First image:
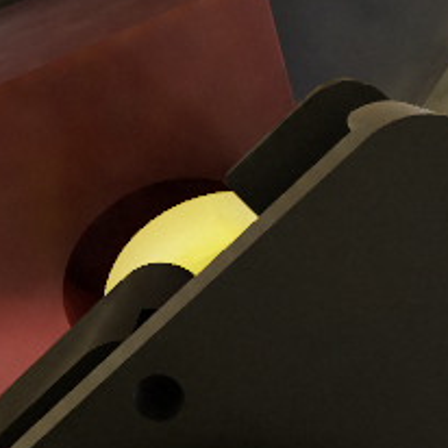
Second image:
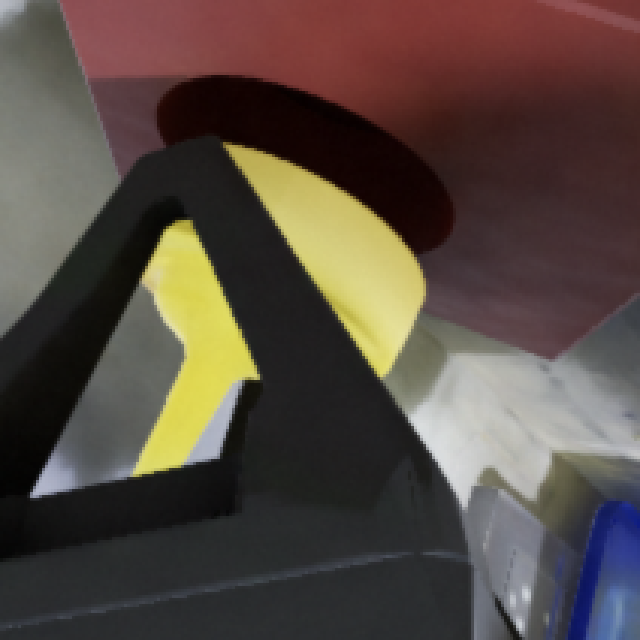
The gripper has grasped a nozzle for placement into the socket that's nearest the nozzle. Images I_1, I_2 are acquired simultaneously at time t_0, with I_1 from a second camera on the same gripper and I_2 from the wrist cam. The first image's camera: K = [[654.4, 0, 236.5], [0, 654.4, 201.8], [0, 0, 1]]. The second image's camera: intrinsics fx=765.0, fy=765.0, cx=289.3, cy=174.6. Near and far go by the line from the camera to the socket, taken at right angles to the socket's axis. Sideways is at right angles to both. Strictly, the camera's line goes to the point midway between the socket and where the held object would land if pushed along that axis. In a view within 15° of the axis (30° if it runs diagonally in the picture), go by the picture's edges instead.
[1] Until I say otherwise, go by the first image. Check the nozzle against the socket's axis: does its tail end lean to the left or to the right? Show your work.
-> Leading end at (214, 287)
10 mm back along its center line: (229, 316)
If it were straight, that would be at (230, 313)
The difference has a component of 1.9 px to the left
At about 4.42 px/mm, that's 1.9 / 4.42 = 0.4 mm
Its tail end leans asin(0.4 / 10) = 2° that way, so its leading end points to the right
Final answer: Left
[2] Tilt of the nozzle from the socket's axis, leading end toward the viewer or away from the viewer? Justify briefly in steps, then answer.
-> If it were straight, the nozzle would be seen about 43° from end-on
It's seen about 47° from end-on
Its tail end leans 47 - 43 = 4° away from the viewer, so its leading end points toward the viewer
Final answer: Toward
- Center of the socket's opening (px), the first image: (178, 282)
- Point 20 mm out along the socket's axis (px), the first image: (205, 333)
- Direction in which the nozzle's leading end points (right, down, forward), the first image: [-0.37, -0.55, 0.75]
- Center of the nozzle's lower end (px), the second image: (284, 235)
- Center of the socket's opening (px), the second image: (299, 177)
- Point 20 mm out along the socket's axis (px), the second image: (257, 269)
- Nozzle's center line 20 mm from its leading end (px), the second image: (235, 325)
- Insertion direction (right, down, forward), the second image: [0.37, -0.81, 0.46]
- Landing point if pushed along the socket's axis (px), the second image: (302, 196)
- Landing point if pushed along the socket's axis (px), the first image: (201, 266)
